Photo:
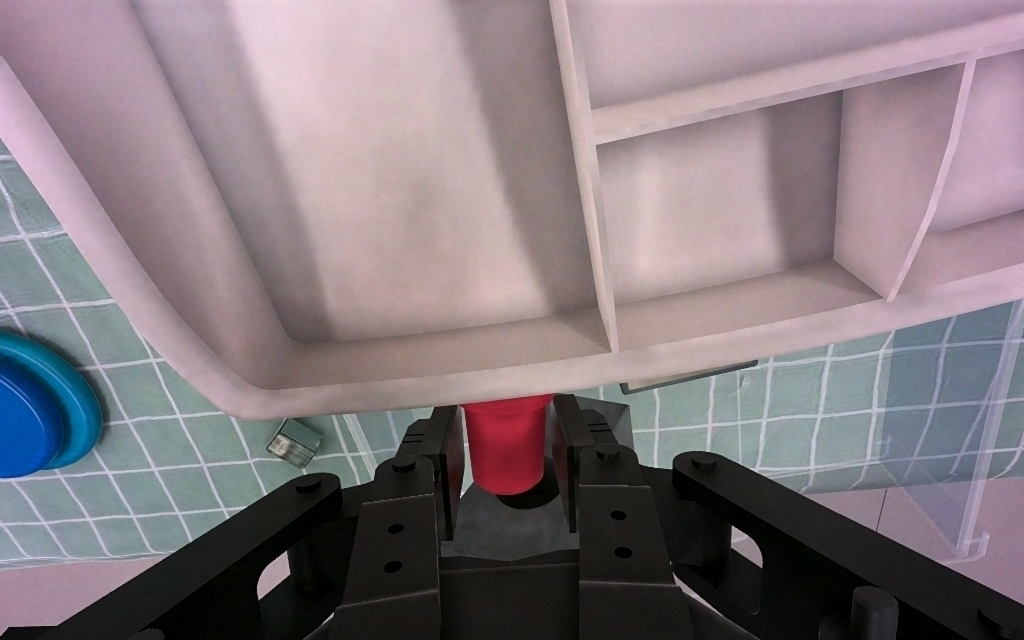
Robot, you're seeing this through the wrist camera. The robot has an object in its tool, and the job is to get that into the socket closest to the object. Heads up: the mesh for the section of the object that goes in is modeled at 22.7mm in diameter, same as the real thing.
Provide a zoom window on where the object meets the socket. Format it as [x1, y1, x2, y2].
[360, 350, 650, 640]
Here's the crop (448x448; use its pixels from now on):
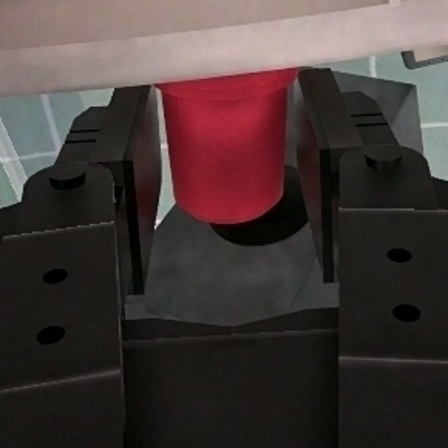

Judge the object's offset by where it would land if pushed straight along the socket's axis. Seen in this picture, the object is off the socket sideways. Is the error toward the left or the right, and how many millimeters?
Toward the left, 6.4 mm

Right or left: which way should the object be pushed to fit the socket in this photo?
It should be pushed to the right.

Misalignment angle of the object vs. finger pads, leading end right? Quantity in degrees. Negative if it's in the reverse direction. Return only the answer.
-1

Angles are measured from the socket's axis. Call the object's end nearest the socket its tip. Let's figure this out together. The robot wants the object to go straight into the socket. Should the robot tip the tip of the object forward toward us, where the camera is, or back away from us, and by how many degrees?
Back away from us, 14 degrees.

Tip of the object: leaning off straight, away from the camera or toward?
Toward

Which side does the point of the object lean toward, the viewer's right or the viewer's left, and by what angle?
The viewer's left, 11°

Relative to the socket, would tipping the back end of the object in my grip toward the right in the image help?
No

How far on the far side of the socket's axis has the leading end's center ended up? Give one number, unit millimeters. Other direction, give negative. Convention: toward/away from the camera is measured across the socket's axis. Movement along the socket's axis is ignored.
-13.4

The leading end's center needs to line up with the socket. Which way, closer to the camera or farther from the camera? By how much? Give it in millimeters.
13.4 mm farther
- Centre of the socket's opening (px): (261, 202)
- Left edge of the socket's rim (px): (207, 216)
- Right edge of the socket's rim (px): (315, 187)
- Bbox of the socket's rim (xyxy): [207, 163, 317, 246]
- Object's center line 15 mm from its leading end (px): (225, 126)
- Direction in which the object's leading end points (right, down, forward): [0.03, 0.98, 0.21]
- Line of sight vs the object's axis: 61°
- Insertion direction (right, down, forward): [0.19, 0.88, 0.44]
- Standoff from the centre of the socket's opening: 15.2 mm
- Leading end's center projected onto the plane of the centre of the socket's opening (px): (243, 257)
